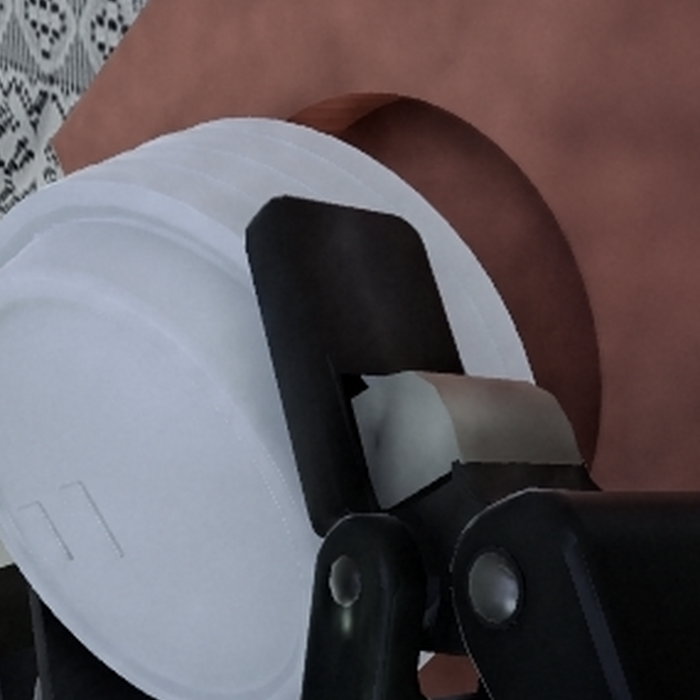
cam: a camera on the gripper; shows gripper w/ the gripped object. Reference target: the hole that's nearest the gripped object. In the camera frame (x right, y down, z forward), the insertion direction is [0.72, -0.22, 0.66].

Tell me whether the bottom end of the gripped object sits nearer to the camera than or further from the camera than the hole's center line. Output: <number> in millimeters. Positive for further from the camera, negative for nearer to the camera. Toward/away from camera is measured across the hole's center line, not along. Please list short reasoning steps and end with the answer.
Leading end at (297, 388), hole at (365, 366)
Gap along the axis ≈ 15.9 mm
Pushed straight in, it lands at (366, 369)
Its miss has a component of 0.0 px nearer to the camera
Scale that way ≈ 4.37 px/mm
Offset = 0.0 / 4.37 = 0.0 mm
=> 0.0
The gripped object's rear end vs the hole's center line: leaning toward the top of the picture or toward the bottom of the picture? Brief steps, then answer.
Leading end at (297, 388)
30 mm back along its center line: (165, 485)
If it were straight, that would be at (136, 431)
The difference has a component of 60.1 px toward the bottom of the picture
At about 7.44 px/mm, that's 60.1 / 7.44 = 8.1 mm
Its rear end leans asin(8.1 / 30) = 16° that way, so its leading end points toward the top of the picture
=> Down
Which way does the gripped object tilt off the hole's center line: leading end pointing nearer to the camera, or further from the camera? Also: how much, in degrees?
3° further
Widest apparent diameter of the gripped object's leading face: 545 px
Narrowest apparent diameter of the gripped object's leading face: 377 px
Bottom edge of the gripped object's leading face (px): (405, 611)
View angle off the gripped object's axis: 47°
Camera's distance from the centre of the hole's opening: 16.7 cm
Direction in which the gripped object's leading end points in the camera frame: [0.58, -0.46, 0.67]
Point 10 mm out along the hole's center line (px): (323, 377)
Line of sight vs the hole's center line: 44°
